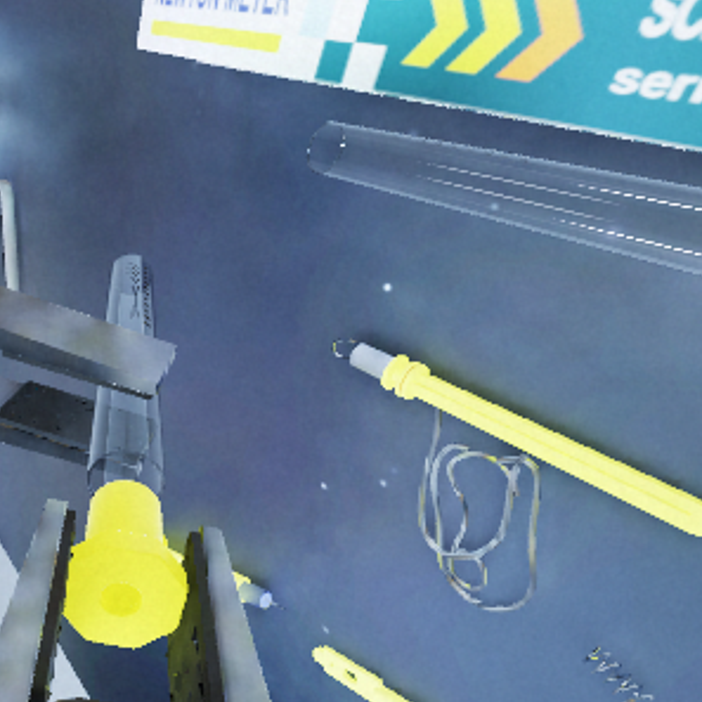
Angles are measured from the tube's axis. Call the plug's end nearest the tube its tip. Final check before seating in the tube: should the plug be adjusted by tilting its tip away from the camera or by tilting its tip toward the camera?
It should be adjusted by tilting its tip 6° toward the camera.
